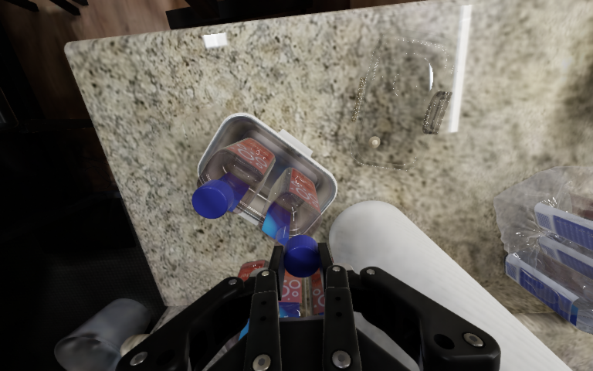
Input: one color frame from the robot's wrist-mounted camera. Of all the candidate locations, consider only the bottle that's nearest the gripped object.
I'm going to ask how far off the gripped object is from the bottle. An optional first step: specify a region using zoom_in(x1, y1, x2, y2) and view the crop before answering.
zoom_in(250, 190, 360, 300)
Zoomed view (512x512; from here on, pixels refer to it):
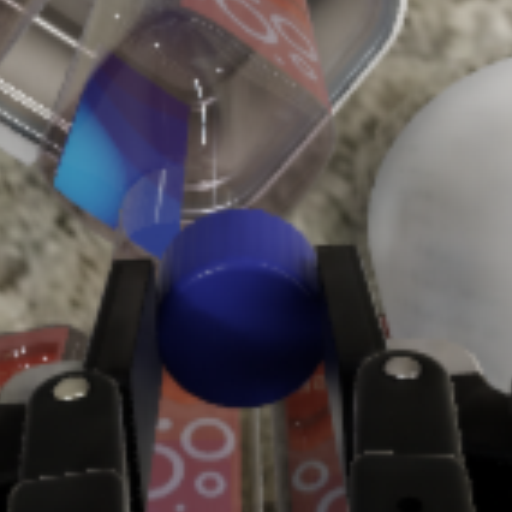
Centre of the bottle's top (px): (174,278)
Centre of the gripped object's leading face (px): (239,282)
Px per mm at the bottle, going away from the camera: 4.3
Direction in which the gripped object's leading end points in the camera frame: [0.01, -0.27, 0.96]
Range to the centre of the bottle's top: 19.3 cm
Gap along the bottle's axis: 5.9 mm
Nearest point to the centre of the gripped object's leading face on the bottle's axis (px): (173,297)
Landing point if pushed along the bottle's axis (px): (239,263)
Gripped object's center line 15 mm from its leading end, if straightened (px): (240,337)
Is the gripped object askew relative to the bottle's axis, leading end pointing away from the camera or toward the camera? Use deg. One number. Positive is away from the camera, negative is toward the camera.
3
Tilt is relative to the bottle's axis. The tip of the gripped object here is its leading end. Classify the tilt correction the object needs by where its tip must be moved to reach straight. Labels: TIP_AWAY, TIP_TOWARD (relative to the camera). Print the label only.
TIP_TOWARD
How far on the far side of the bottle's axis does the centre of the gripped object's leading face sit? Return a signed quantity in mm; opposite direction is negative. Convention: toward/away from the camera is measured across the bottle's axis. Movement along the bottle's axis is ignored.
-3.9
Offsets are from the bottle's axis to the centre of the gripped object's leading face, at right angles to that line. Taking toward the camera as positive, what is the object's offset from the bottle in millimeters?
3.9 mm
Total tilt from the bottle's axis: 3°
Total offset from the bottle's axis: 13.0 mm
